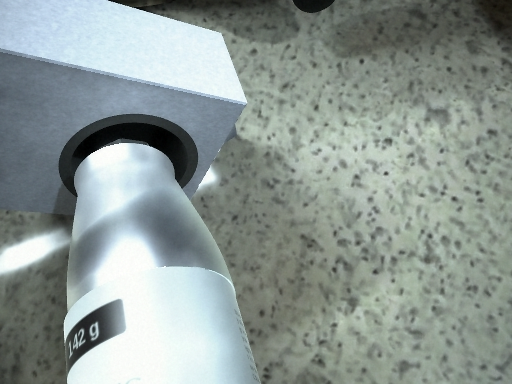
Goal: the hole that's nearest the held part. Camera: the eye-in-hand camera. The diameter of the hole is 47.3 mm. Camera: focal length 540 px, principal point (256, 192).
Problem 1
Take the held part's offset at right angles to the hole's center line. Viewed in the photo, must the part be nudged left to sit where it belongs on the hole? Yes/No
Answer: No
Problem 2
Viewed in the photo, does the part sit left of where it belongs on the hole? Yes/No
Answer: Yes
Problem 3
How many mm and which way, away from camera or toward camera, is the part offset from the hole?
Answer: 6.2 mm toward the camera.
